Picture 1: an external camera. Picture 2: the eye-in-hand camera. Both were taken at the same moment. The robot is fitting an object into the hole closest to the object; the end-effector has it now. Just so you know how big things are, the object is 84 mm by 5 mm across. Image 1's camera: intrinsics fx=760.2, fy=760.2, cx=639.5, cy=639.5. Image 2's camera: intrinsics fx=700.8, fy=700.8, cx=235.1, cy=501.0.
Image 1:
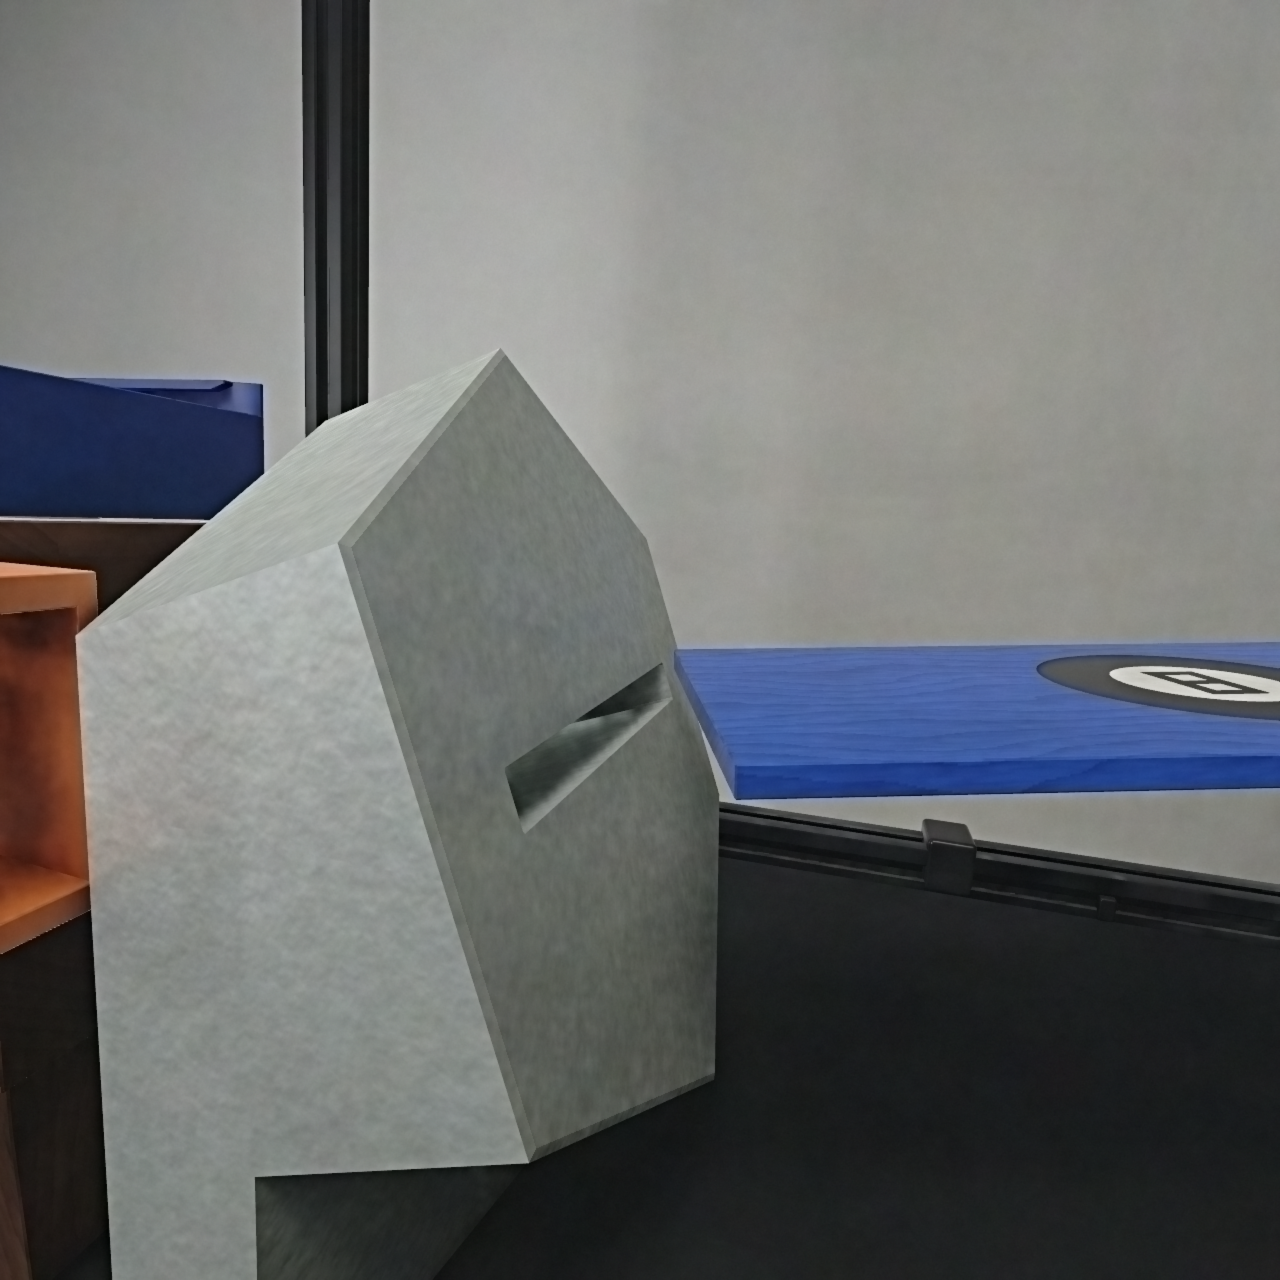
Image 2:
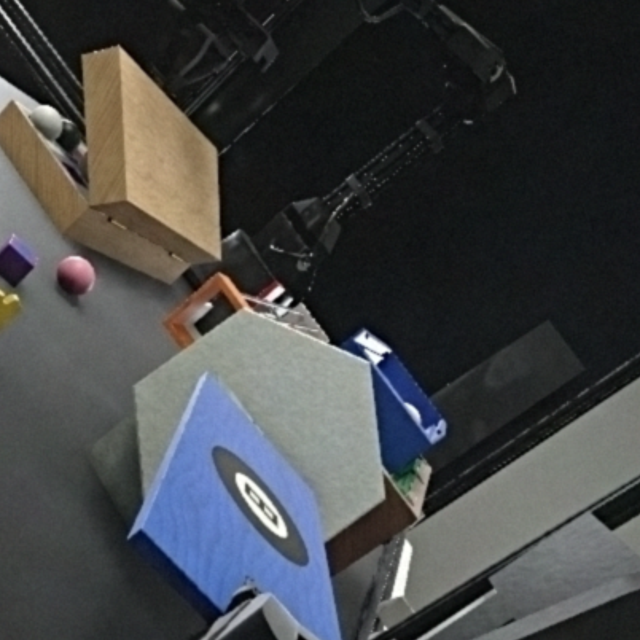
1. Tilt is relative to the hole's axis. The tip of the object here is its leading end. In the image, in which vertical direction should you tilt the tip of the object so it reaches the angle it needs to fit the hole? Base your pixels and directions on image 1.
Down
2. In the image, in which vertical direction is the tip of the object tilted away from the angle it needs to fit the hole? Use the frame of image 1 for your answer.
Up
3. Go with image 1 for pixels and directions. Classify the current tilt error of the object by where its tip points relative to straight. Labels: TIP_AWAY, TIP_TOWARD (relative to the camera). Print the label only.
TIP_TOWARD
